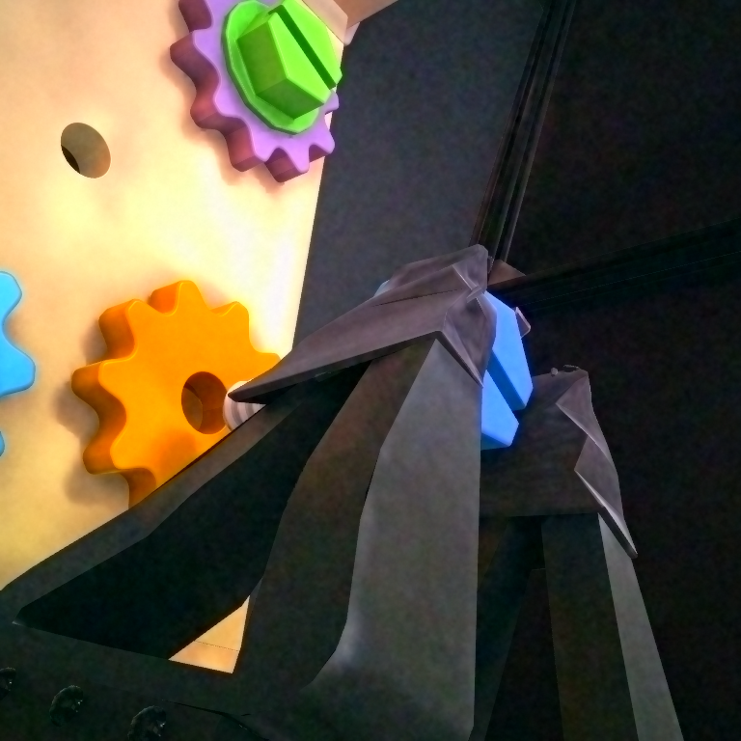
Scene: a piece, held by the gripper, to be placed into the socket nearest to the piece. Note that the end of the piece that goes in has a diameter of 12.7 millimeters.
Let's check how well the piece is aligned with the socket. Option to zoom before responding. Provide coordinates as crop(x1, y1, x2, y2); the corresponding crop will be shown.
crop(140, 340, 290, 490)
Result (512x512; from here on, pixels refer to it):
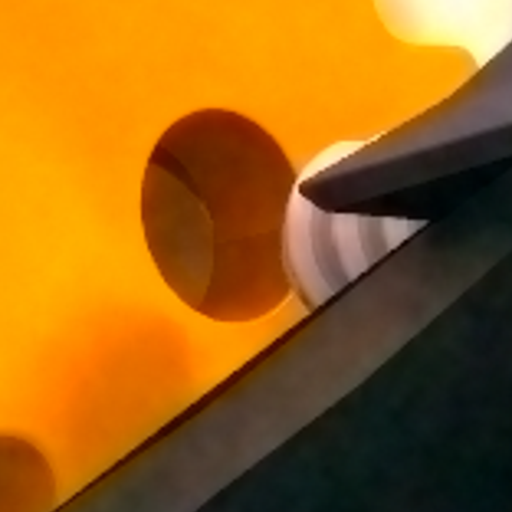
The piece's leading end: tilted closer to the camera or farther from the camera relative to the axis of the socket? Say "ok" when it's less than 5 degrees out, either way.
ok
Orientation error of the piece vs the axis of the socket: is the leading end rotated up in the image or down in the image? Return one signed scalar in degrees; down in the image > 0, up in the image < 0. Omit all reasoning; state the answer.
-1
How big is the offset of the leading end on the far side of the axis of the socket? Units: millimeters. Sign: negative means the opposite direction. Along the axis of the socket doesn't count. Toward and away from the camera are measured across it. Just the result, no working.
-2.7
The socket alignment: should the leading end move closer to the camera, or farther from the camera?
farther
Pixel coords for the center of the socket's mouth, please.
(227, 215)
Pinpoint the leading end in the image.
(340, 233)
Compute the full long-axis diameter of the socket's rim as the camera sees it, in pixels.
215 px
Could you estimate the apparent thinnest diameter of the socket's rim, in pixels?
161 px
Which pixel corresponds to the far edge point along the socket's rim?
(304, 198)
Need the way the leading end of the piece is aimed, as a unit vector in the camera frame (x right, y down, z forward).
[-0.77, 0.16, 0.62]
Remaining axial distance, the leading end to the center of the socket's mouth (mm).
12.2 mm
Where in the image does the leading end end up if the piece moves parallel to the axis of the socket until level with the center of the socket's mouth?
(204, 262)
